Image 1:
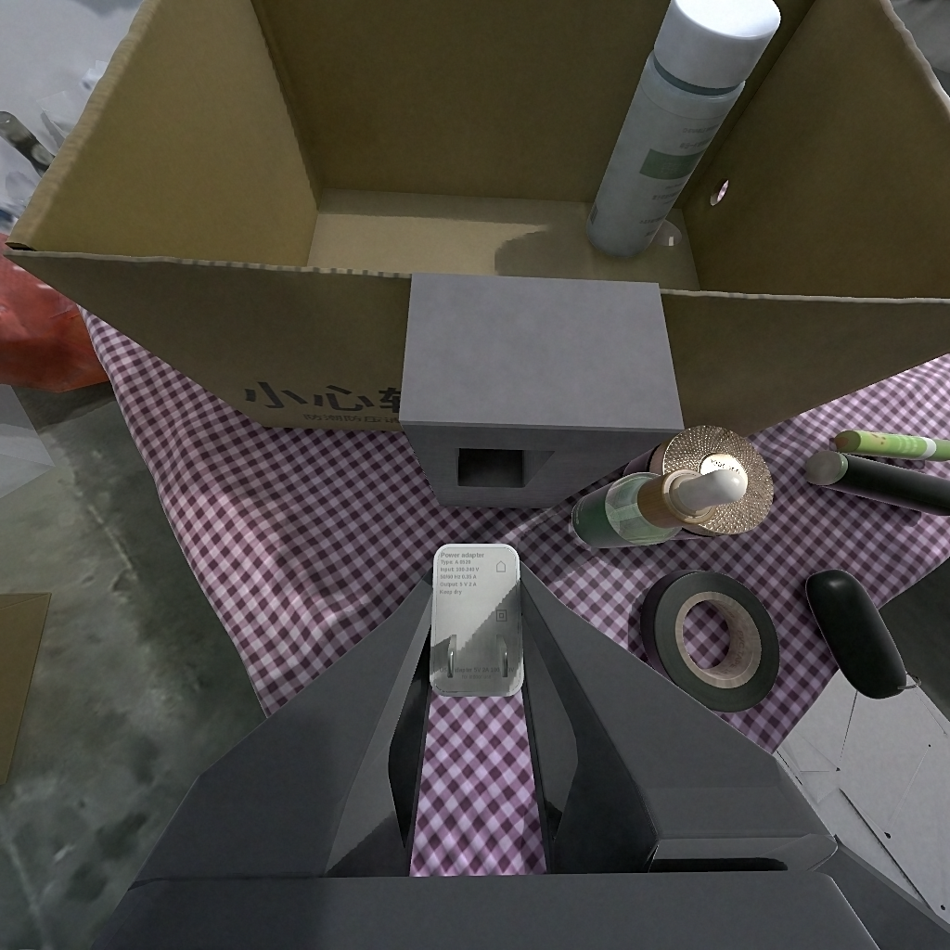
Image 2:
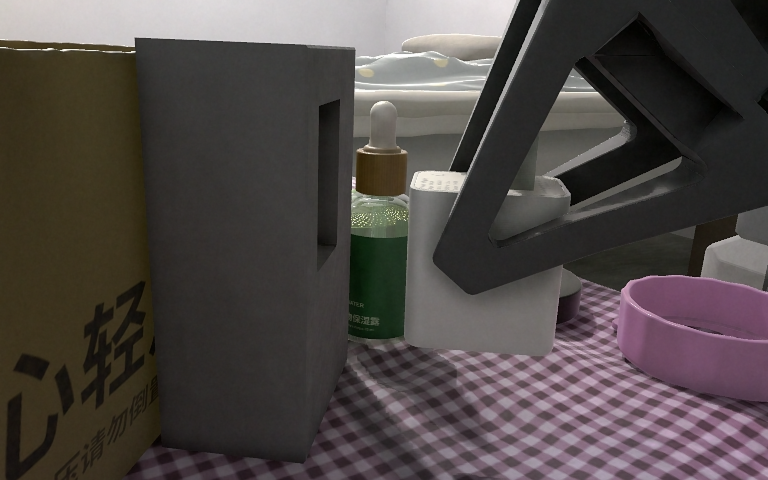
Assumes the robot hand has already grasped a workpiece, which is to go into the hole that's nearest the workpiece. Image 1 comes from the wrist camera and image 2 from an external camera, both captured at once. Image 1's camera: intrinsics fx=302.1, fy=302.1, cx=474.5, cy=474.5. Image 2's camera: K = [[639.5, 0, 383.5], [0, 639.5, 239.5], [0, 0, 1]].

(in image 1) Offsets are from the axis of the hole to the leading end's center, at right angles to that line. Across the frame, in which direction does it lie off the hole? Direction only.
left
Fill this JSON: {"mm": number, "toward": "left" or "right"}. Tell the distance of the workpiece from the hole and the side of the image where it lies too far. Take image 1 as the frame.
{"mm": 7.3, "toward": "left"}
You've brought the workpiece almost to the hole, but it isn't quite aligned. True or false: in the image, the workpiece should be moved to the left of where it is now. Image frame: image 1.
False
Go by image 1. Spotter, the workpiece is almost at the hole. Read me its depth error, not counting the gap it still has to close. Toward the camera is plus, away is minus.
-17.3 mm
